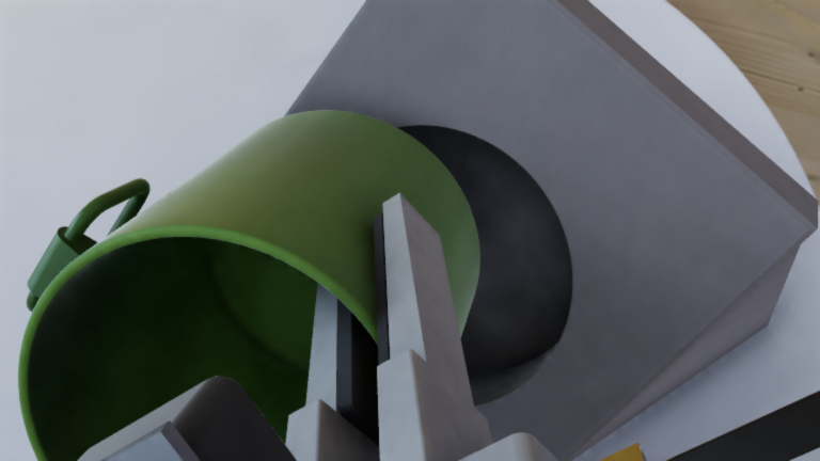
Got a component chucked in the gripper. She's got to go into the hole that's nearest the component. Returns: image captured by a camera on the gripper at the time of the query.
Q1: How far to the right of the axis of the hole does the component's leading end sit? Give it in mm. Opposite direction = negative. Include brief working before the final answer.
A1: Leading end at (337, 249), hole at (428, 271)
Gap along the axis ≈ 9.3 mm
Pushed straight in, it lands at (352, 241)
Its miss has a component of 75.6 px left
Scale that way ≈ 3.41 px/mm
Offset = 75.6 / 3.41 = 22.2 mm
Final answer: -22.2
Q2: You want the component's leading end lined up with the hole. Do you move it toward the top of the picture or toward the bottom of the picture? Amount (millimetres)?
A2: 6.0 mm down
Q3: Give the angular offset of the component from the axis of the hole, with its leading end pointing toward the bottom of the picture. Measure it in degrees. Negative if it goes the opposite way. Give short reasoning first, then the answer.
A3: Leading end at (337, 249)
50 mm back along its center line: (279, 331)
If it were straight, that would be at (237, 304)
The difference has a component of 23.0 px toward the bottom of the picture
At about 4.31 px/mm, that's 23.0 / 4.31 = 5.3 mm
Its rear end leans asin(5.3 / 50) = 6° that way, so its leading end points toward the top of the picture
Final answer: -6
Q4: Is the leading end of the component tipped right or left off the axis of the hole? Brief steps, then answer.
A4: Leading end at (337, 249)
50 mm back along its center line: (279, 331)
If it were straight, that would be at (237, 304)
The difference has a component of 38.1 px right
At about 4.0 px/mm, that's 38.1 / 4.0 = 9.5 mm
Its rear end leans asin(9.5 / 50) = 11° that way, so its leading end points left
Final answer: left
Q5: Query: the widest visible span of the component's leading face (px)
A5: 287
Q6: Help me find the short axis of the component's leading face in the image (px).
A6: 257
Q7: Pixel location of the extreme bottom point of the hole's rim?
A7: (427, 406)
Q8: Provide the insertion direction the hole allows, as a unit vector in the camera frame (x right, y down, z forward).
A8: [0.38, -0.22, 0.90]
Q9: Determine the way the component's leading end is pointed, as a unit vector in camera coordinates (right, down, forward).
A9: [0.19, -0.34, 0.92]
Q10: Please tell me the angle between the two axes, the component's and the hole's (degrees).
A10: 13
